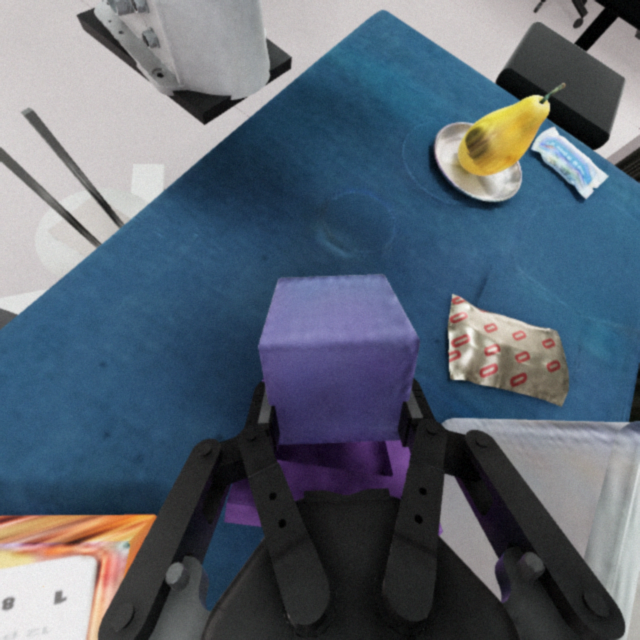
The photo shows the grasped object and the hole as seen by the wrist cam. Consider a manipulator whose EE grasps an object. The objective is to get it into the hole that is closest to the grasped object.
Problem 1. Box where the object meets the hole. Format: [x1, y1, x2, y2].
[210, 260, 510, 560]
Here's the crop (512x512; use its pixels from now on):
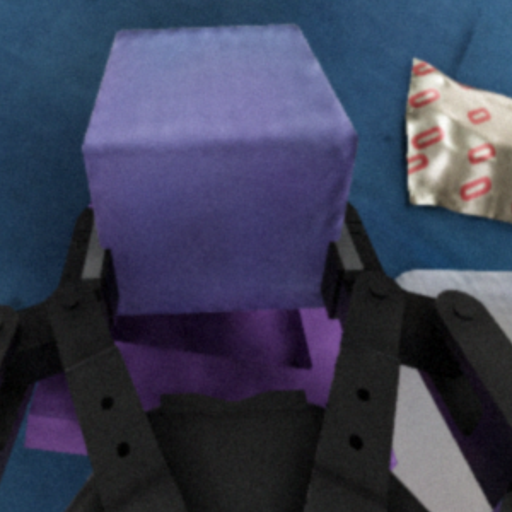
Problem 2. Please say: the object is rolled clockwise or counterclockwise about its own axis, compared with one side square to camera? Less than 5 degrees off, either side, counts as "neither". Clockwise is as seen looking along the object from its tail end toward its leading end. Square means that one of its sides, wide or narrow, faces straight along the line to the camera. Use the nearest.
neither
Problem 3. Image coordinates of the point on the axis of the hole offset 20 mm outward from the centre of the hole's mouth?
[216, 226]
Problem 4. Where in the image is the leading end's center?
[212, 229]
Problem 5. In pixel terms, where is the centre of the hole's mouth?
[203, 264]
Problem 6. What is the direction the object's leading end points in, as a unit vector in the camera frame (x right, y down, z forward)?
[0.03, 0.85, 0.53]
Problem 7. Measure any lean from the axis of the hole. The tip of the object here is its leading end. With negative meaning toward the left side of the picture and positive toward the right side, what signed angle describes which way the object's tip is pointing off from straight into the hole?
+13°
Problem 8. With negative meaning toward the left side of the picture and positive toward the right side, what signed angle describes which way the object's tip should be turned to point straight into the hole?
-13°
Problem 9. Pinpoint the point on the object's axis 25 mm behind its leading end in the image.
[212, 181]
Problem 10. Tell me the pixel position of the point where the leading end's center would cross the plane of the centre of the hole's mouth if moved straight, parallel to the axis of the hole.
[204, 254]
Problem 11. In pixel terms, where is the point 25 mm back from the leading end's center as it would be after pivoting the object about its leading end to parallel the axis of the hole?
[228, 179]
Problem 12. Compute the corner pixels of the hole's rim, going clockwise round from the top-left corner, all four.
[124, 187], [276, 214], [313, 370], [94, 337]
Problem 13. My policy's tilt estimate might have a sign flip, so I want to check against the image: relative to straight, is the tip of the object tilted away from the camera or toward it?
The tip is tilted away from the camera.
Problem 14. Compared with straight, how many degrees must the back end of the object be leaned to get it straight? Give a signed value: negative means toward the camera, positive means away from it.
+8°
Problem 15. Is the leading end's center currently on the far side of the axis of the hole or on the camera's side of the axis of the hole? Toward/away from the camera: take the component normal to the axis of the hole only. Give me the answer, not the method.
far side
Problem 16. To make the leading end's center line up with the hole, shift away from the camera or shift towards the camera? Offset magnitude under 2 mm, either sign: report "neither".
towards
